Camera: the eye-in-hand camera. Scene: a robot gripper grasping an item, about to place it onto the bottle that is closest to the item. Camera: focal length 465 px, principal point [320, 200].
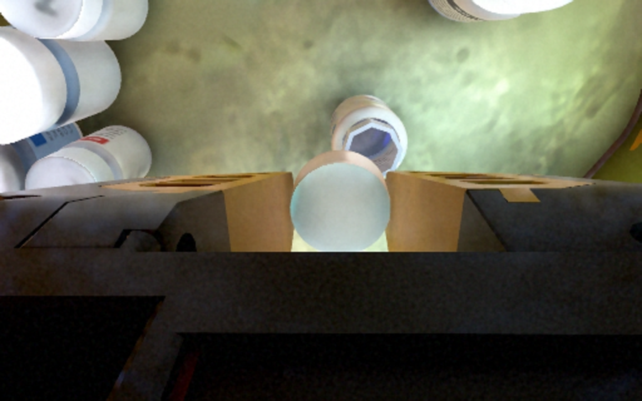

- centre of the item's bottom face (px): [339, 194]
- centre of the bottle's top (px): [373, 152]
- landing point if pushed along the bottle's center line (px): [336, 163]
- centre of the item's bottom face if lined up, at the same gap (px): [385, 181]
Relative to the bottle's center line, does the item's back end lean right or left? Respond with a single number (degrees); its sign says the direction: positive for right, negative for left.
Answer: -2
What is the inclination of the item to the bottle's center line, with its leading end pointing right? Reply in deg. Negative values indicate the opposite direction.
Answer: 2
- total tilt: 3°
